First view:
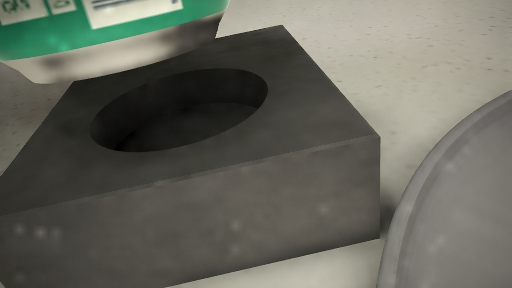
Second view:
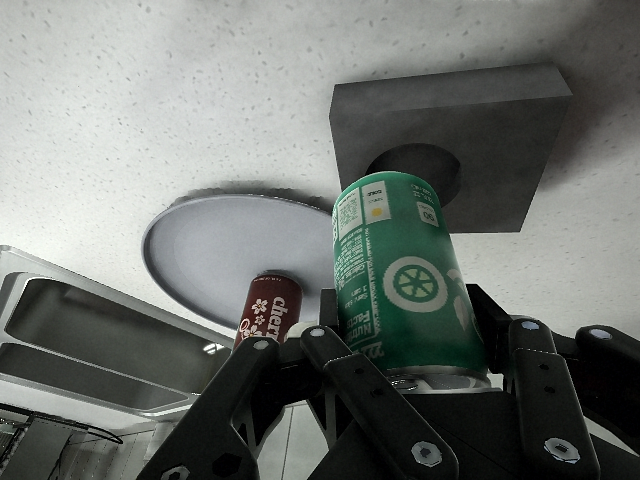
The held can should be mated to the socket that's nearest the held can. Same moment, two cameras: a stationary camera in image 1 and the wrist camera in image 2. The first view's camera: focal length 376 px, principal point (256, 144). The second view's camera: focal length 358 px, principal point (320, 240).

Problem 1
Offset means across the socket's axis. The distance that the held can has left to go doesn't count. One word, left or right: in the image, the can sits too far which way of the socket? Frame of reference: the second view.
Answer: left
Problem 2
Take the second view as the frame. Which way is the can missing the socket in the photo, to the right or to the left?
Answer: It's missing it to the left.
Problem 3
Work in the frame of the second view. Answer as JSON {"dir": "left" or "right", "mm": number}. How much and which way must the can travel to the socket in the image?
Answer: {"dir": "right", "mm": 17}
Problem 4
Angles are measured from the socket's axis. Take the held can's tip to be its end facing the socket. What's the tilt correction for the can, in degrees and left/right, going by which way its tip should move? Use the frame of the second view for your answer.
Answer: 7° right
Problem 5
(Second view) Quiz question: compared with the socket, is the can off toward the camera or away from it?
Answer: Toward it
